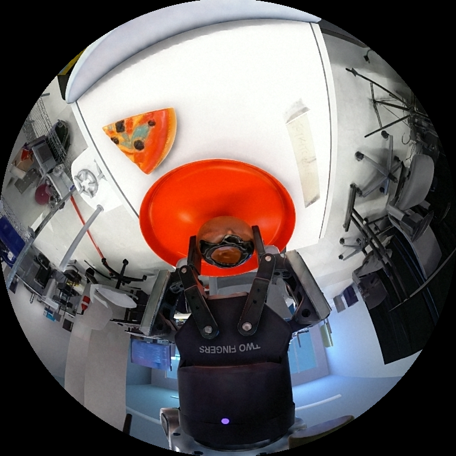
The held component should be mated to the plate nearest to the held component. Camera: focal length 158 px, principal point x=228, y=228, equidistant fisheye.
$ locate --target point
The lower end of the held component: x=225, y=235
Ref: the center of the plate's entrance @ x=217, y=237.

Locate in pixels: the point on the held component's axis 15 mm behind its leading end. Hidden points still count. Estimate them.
x=225, y=246

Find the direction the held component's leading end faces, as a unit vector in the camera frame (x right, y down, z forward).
[-0.06, -0.69, 0.72]

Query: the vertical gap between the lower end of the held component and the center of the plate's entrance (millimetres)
7.9

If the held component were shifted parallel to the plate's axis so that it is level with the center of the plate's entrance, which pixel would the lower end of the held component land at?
x=224, y=230

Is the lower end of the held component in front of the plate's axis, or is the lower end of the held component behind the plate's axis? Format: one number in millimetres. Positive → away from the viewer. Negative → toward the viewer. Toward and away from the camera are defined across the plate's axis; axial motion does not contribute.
-9.6

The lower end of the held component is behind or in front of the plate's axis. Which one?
in front

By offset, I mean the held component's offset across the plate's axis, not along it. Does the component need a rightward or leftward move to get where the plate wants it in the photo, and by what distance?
Leftward, 8.4 mm

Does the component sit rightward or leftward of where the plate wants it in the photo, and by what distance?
Rightward, 8.4 mm
